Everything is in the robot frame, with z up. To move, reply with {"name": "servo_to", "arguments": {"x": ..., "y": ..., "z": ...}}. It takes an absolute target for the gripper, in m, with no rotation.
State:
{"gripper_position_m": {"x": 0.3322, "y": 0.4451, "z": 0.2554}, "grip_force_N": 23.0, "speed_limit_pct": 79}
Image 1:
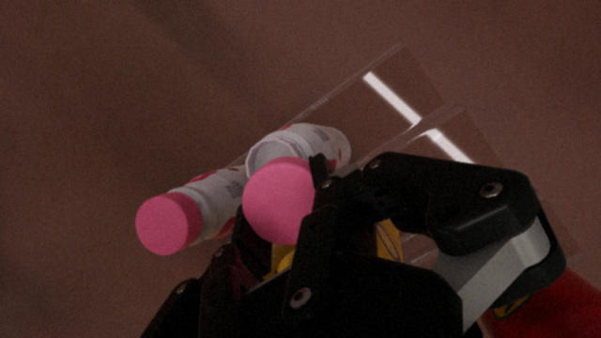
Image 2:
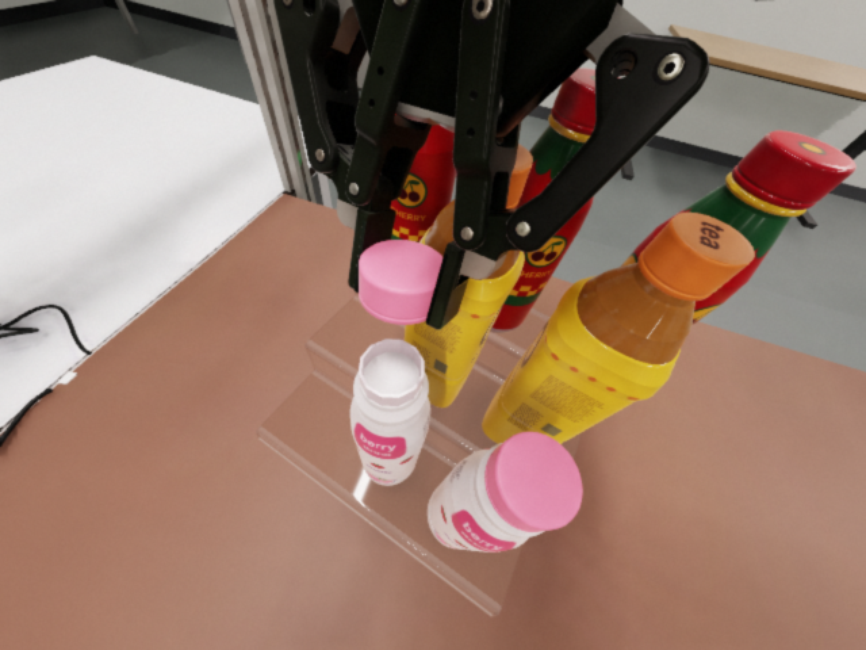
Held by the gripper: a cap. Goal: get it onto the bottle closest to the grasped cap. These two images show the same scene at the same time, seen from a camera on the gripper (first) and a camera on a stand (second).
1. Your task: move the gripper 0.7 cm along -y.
{"name": "servo_to", "arguments": {"x": 0.3322, "y": 0.4381, "z": 0.2554}}

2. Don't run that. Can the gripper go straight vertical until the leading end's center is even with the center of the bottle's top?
{"name": "servo_to", "arguments": {"x": 0.3322, "y": 0.4451, "z": 0.2248}}
